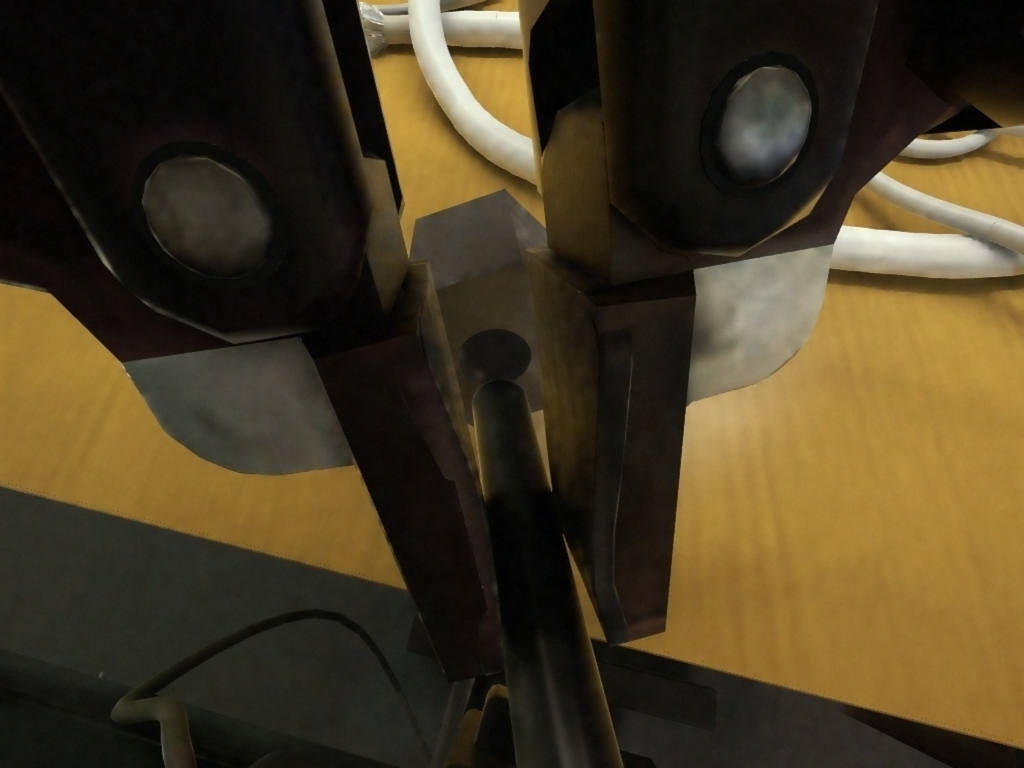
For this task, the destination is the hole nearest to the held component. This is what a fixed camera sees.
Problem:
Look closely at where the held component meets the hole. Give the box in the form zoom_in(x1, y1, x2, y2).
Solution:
zoom_in(390, 230, 700, 540)
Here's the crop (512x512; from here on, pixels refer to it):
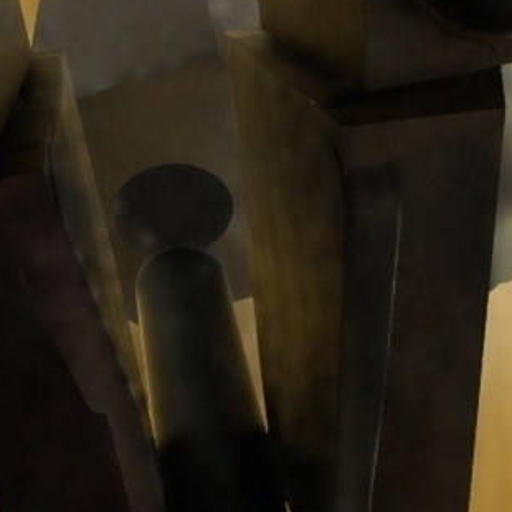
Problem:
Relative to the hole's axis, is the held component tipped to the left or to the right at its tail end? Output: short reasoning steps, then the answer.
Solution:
Leading end at x=177, y=267
20 mm back along its center line: x=207, y=420
If it were straight, that would be at x=194, y=421
The difference has a component of 12.9 px to the right
At about 11.02 px/mm, that's 12.9 / 11.02 = 1.2 mm
Its tail end leans asin(1.2 / 20) = 3° that way, so its leading end points to the left
=> right
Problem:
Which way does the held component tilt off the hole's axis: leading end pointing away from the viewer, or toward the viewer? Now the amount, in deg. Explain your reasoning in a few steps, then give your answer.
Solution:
If it were straight, the held component would be seen about 45° from end-on
It's seen about 45° from end-on
Its tail end leans 45 - 45 = 0°
=> 0°
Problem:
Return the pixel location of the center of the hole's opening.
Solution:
x=173, y=212
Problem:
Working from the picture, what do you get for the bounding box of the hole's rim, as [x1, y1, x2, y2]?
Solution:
[112, 163, 232, 256]
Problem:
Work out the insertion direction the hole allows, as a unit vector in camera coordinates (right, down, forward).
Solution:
[-0.10, -0.69, 0.72]
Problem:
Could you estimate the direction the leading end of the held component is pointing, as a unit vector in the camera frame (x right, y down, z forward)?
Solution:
[-0.16, -0.68, 0.71]
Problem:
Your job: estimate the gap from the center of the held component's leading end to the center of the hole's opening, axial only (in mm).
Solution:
8.7 mm
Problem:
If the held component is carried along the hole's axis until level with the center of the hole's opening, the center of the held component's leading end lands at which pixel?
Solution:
x=172, y=217
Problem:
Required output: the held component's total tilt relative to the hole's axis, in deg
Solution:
3°
